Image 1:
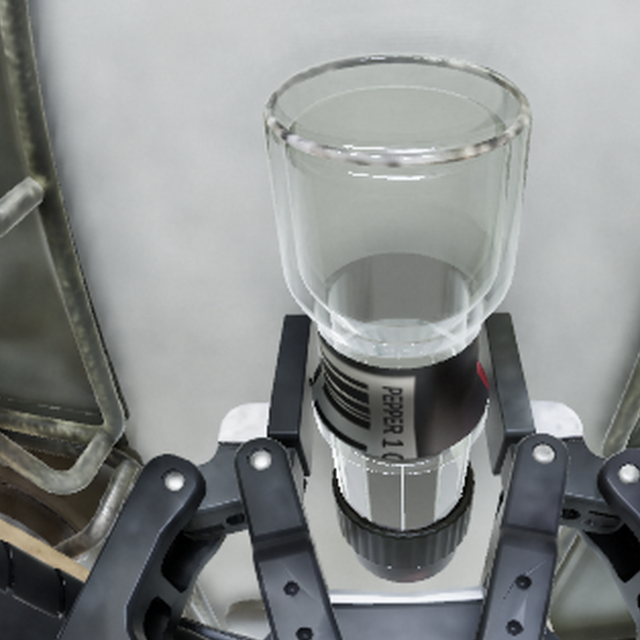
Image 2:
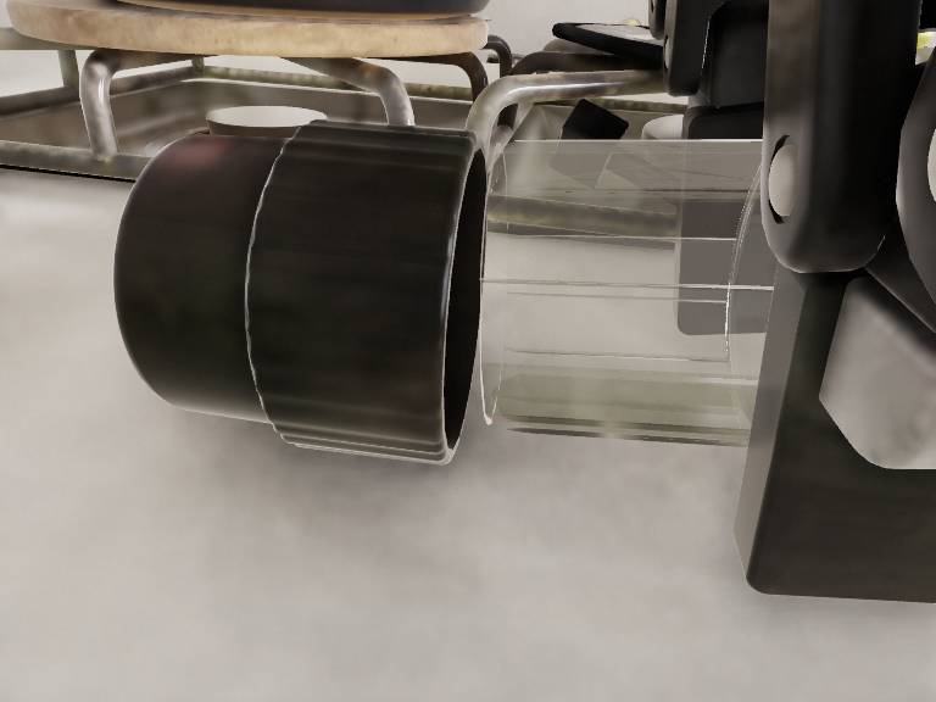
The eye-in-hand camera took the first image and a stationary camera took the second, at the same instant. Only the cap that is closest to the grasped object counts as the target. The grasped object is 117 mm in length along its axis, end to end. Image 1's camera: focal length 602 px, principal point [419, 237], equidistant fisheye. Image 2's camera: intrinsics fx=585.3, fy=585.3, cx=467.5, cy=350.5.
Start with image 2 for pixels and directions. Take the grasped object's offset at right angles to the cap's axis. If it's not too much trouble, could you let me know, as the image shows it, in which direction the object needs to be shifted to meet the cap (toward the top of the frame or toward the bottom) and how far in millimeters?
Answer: Toward the bottom of the frame, 2.3 mm

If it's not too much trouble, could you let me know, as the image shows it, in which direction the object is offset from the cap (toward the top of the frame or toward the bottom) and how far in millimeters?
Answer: Toward the top of the frame, 2.3 mm

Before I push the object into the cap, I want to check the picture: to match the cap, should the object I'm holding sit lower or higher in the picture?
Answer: lower

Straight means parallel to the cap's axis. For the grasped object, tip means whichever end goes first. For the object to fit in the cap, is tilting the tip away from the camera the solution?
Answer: No

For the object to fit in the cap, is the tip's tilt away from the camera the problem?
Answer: Yes

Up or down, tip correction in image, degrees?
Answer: Up 3°
